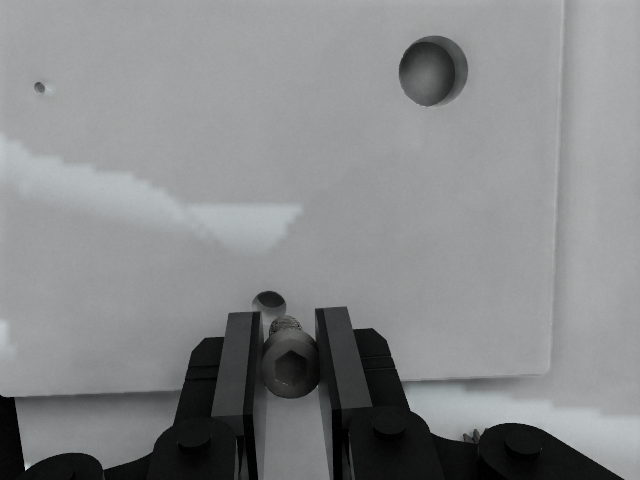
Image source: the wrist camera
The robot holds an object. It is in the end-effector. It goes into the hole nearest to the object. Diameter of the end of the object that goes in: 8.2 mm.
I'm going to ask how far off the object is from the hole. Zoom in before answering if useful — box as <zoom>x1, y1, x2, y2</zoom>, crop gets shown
<zoom>220, 270, 350, 400</zoom>
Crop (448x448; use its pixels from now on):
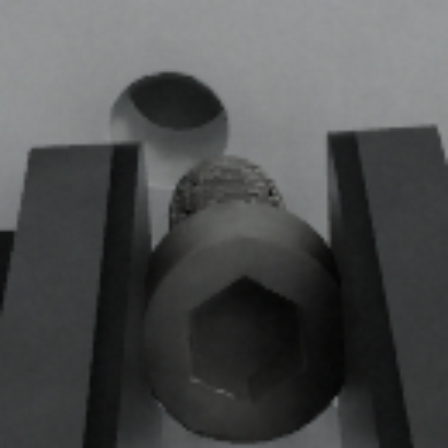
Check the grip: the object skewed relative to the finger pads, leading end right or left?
left
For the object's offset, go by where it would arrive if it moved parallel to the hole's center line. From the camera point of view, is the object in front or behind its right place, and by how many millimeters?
Behind, 1.3 mm
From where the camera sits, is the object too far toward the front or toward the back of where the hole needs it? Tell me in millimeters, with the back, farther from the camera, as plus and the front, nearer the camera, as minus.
+1.3 mm
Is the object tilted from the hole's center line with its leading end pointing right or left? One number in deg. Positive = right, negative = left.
-4
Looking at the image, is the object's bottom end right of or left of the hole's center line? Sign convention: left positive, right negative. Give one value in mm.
-5.3
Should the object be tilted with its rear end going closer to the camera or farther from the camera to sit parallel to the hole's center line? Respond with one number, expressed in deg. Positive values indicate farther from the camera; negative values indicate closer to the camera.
6
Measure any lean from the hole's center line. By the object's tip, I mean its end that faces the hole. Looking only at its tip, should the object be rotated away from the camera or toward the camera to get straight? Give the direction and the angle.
Toward the camera, 6°
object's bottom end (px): x=226, y=212
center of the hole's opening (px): x=167, y=130
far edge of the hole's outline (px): x=158, y=186
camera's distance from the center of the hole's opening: 16.7 cm
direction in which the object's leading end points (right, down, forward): [-0.10, -0.13, 0.99]
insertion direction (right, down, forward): [-0.01, -0.21, 0.98]
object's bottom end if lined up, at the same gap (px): x=156, y=182
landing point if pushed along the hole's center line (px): x=233, y=158
